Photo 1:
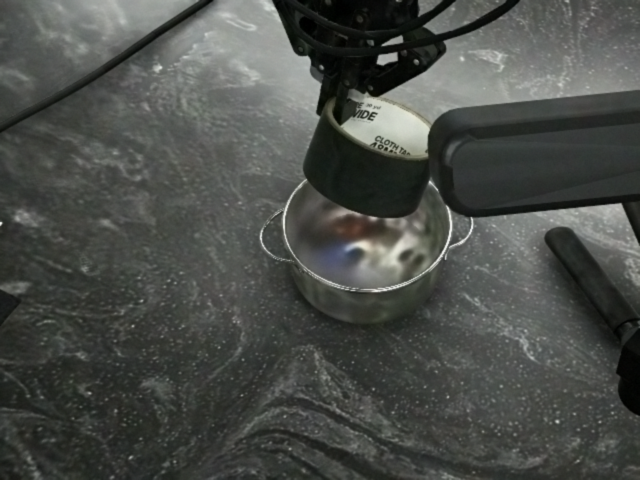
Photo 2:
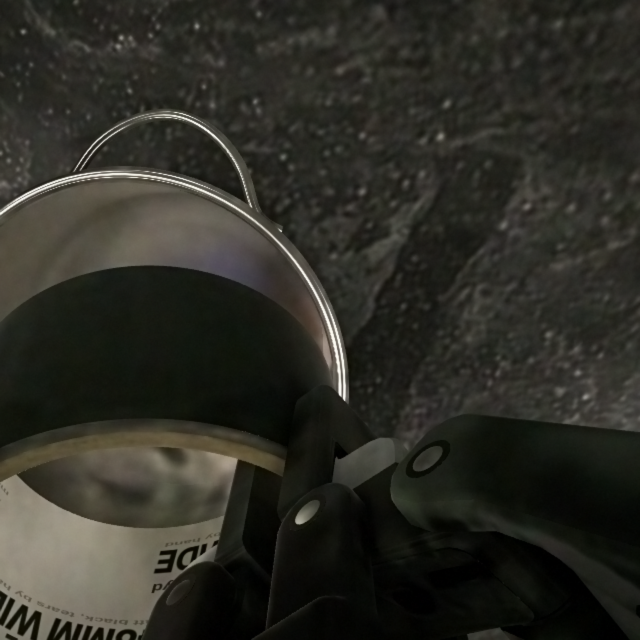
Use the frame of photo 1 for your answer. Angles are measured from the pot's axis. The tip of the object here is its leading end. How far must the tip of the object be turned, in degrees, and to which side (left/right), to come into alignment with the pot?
18 degrees, right
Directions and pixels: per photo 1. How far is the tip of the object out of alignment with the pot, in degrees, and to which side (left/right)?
18 degrees, left
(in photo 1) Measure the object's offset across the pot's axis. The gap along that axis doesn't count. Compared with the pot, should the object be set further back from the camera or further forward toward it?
Further forward
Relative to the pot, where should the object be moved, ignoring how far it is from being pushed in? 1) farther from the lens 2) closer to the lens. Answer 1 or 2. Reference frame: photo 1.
2
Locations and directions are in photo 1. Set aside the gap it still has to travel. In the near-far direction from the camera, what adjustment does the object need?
Move it nearer the camera.
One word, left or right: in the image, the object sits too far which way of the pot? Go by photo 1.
left
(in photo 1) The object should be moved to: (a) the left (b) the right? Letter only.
b
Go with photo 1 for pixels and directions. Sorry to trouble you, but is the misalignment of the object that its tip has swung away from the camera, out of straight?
No
